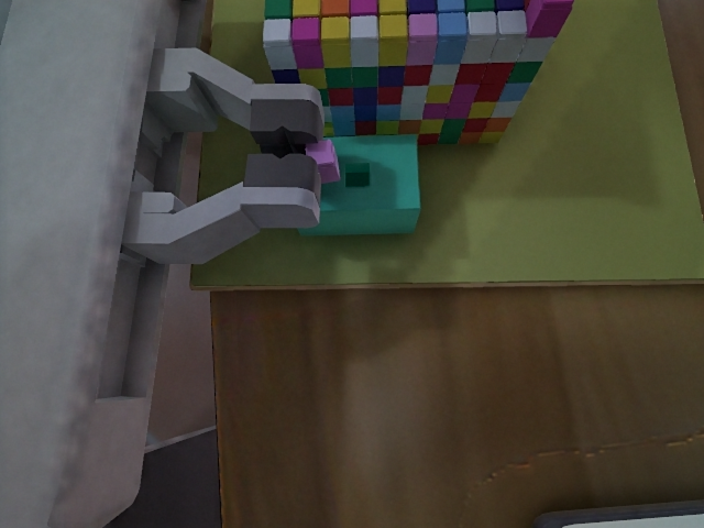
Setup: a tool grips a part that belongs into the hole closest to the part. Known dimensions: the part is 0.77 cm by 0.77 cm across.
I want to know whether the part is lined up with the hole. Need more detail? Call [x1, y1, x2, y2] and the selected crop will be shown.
[270, 120, 410, 260]
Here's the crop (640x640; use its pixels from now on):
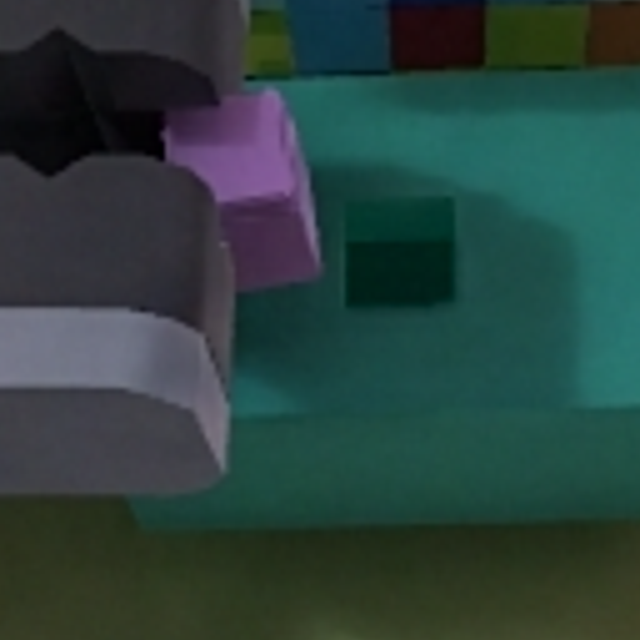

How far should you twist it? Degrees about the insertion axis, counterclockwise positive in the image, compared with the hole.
-7

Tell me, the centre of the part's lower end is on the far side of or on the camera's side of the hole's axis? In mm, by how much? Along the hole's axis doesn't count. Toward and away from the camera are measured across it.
Camera's side, 4 mm

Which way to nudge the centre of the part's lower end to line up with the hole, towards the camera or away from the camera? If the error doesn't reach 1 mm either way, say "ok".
Away

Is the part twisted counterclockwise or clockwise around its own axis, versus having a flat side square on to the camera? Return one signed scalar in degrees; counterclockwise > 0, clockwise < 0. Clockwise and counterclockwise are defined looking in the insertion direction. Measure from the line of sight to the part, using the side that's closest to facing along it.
-12

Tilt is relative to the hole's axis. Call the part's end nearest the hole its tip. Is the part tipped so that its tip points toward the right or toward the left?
Its tip points toward the right.

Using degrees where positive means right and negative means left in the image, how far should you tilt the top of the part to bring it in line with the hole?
4°
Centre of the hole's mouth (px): [397, 251]
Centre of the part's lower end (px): [258, 235]
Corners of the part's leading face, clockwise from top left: [194, 193], [308, 172], [323, 278], [207, 299]
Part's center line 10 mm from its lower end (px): [229, 161]
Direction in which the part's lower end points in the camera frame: [0.12, 0.25, 0.96]
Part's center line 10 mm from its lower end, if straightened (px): [242, 161]
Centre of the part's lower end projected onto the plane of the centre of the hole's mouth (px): [275, 315]
